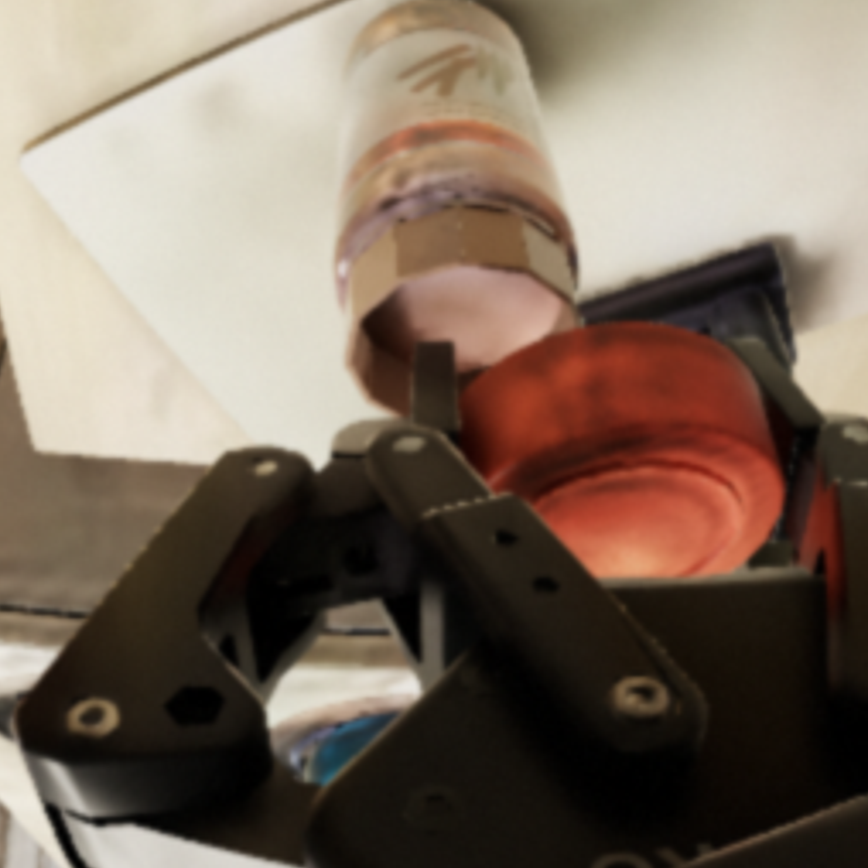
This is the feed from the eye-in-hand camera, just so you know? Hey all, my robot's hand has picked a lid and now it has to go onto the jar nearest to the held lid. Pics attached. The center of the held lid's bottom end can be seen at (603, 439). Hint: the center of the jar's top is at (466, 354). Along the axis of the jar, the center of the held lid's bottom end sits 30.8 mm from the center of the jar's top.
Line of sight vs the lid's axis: 52 deg

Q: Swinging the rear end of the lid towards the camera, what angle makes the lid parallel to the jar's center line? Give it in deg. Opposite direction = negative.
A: -2

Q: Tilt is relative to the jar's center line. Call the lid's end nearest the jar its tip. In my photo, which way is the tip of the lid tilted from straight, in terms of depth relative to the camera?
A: Away from the camera
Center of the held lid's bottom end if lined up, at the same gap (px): (480, 480)
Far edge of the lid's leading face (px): (610, 527)
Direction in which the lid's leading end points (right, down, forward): [-0.05, -0.70, 0.71]
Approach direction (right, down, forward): [-0.09, -0.72, 0.69]

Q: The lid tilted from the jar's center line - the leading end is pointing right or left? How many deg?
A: Right, 2 deg

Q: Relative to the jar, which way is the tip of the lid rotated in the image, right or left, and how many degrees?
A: Right, 2 degrees

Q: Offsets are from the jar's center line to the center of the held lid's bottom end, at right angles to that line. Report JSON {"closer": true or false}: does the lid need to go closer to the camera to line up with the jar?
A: {"closer": false}

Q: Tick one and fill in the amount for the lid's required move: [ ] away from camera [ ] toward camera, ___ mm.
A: Away from camera, 6 mm
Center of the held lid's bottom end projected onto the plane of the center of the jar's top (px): (574, 314)
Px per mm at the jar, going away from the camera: 3.5
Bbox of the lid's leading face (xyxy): [442, 321, 759, 529]
